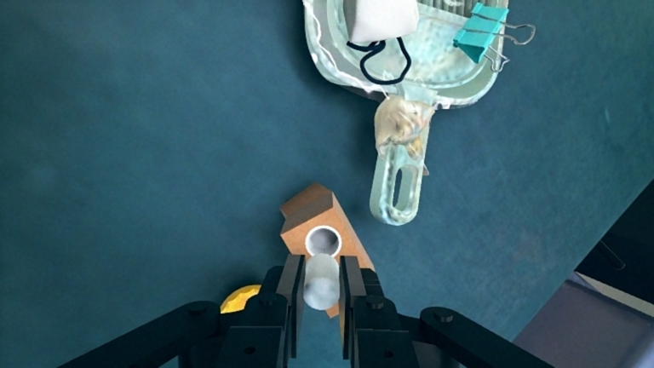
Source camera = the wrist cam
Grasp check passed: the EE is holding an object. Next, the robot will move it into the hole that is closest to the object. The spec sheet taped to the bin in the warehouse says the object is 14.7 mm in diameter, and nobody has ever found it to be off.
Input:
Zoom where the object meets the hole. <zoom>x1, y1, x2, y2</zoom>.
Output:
<zoom>270, 200, 380, 310</zoom>
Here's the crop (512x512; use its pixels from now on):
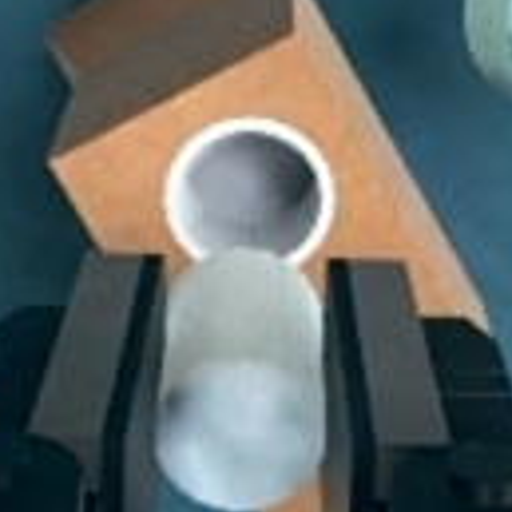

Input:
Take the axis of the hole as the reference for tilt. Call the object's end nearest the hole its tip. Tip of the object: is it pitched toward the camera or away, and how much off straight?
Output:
Toward, 6°

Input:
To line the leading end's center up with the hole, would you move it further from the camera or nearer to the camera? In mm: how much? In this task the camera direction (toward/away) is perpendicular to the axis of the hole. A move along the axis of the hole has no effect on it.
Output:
Nearer, 2 mm

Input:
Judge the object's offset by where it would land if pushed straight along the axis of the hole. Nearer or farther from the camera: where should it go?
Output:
nearer

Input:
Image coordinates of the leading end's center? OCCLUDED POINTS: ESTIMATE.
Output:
(243, 312)

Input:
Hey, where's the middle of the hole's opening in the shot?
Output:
(249, 199)

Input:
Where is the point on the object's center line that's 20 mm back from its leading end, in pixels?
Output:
(240, 434)

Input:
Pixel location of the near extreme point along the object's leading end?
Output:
(245, 242)

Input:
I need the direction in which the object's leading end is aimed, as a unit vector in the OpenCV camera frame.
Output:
[0.00, -0.30, 0.95]

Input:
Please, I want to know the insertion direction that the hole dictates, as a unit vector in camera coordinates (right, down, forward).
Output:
[0.00, -0.20, 0.98]

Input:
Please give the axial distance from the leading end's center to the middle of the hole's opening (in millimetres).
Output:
26 mm

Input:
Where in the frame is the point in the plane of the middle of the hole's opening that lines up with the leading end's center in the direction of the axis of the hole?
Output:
(247, 213)

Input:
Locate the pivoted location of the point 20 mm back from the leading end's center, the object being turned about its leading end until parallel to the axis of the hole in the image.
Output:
(239, 412)
